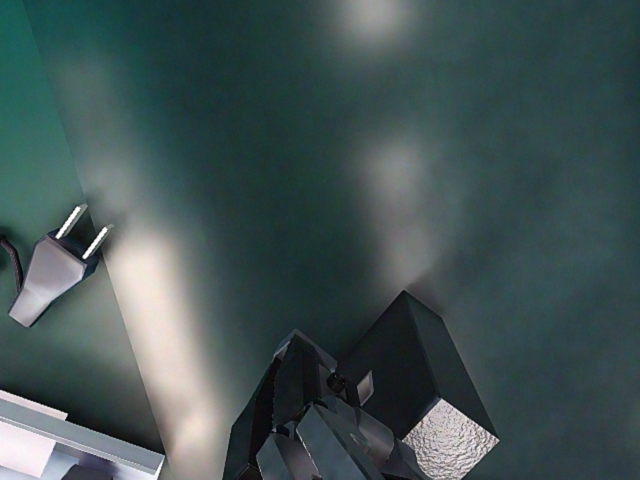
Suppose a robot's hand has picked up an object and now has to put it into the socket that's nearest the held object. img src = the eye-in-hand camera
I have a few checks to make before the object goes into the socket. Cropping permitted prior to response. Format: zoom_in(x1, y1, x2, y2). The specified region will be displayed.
zoom_in(250, 310, 410, 470)
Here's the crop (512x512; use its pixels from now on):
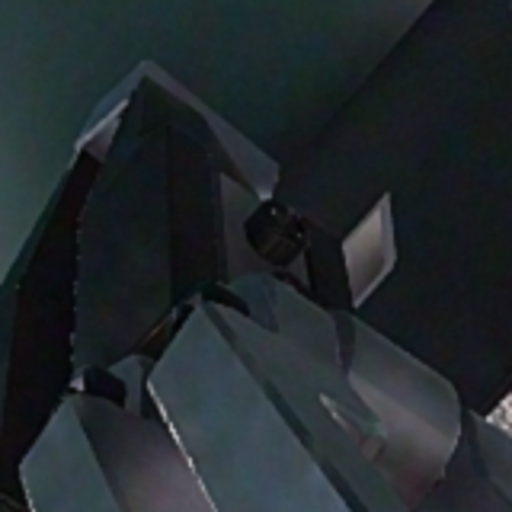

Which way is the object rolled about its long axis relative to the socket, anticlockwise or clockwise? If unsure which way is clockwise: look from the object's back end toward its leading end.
clockwise

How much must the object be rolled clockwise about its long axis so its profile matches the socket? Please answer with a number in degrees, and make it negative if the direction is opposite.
-18

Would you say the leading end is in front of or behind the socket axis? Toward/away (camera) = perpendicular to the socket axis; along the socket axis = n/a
in front

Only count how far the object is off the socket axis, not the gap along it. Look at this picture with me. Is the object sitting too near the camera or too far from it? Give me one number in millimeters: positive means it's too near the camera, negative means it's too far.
+1.7 mm

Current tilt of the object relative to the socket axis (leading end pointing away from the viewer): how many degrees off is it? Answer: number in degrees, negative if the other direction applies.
-1

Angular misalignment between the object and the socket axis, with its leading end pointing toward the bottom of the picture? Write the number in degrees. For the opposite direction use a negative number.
4

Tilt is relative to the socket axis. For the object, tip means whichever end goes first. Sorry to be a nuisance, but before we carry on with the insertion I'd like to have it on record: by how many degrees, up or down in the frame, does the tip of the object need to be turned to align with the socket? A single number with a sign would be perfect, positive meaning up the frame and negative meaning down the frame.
+4°

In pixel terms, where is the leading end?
[246, 215]

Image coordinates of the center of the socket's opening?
[340, 284]

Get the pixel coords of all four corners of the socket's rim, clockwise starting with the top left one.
[379, 208], [385, 267], [299, 363], [298, 299]

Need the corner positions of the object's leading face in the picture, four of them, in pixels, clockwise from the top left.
[227, 215], [284, 169], [267, 216], [209, 262]

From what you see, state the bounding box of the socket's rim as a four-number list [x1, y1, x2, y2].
[298, 208, 385, 363]

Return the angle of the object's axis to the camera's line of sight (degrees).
74 degrees

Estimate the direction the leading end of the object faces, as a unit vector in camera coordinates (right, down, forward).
[0.76, 0.64, 0.10]

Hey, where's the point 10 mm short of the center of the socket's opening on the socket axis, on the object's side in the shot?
[268, 234]

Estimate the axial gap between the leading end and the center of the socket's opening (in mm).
13.7 mm

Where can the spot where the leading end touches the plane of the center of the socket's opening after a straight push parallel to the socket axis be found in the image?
[346, 285]
